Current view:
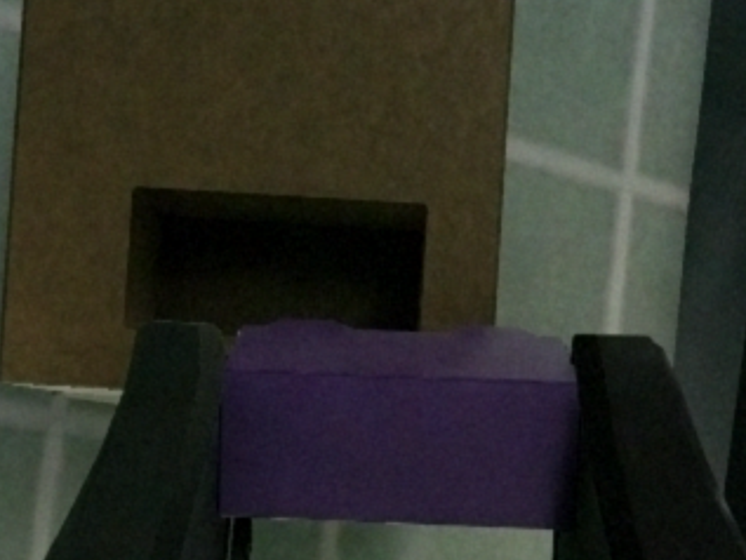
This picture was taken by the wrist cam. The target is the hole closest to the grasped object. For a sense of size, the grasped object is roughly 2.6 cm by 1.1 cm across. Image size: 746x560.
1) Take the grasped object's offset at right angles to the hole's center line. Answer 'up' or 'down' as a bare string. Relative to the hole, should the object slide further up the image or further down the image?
up

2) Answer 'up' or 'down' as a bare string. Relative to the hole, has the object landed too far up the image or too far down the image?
down

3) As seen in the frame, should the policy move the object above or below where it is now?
Above

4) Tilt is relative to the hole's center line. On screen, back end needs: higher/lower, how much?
Higher, 12°

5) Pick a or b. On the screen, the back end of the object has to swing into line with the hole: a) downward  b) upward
b

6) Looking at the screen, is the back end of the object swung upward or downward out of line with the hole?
downward

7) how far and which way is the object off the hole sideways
12.1 mm right

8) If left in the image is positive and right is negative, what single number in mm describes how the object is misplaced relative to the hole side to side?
-12.1 mm

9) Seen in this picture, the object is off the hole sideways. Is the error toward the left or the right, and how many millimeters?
Toward the right, 12.1 mm
